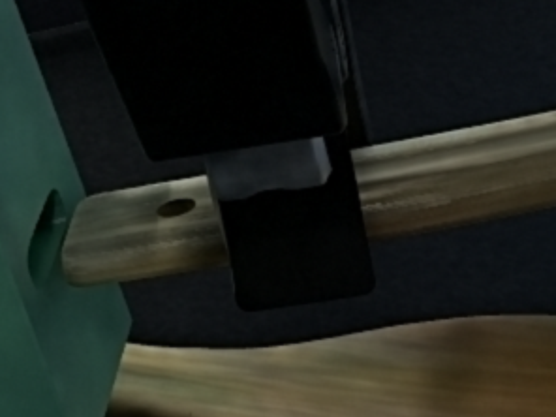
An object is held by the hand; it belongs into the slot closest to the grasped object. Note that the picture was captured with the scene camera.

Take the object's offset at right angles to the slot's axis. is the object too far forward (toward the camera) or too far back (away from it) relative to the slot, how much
too far back, 4 mm
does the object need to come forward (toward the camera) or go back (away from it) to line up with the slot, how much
forward, 4 mm
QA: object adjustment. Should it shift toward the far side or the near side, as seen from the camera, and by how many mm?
Near side, 4 mm
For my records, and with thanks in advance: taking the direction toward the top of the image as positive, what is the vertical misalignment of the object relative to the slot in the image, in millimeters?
-2 mm
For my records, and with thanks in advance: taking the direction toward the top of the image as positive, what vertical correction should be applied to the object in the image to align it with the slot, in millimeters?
+2 mm
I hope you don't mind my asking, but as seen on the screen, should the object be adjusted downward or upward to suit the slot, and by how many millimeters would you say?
Upward, 2 mm
